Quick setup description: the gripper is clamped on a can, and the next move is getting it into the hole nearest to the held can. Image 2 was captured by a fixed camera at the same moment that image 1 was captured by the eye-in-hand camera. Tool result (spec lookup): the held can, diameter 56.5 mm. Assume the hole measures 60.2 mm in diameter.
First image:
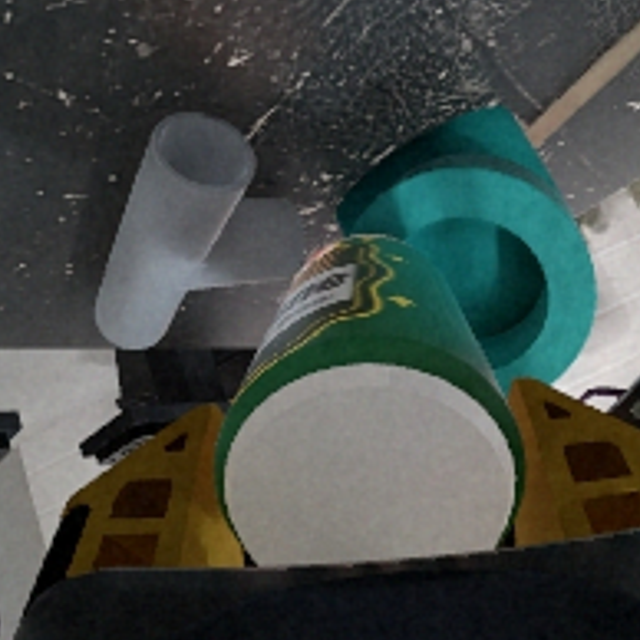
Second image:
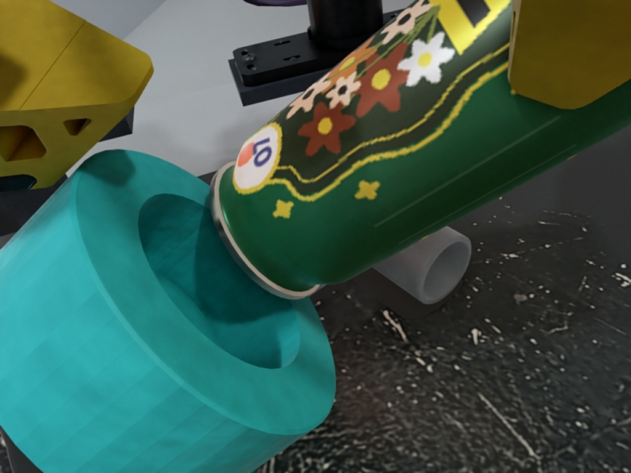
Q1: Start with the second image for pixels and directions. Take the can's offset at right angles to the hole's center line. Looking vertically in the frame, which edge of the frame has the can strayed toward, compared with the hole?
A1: The top edge
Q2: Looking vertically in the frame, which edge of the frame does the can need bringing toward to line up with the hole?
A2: The bottom edge
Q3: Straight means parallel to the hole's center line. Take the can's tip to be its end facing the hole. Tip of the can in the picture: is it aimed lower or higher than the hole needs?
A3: higher
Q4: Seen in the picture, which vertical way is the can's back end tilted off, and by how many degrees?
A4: Down, 6°
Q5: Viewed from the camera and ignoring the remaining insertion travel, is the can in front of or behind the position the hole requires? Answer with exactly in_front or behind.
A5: behind
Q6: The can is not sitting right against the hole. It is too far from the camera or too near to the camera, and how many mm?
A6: Too far from the camera, by 33.1 mm.
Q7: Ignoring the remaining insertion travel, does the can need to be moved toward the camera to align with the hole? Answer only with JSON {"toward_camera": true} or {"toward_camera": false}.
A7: {"toward_camera": true}
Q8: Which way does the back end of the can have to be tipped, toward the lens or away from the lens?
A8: Away from the lens
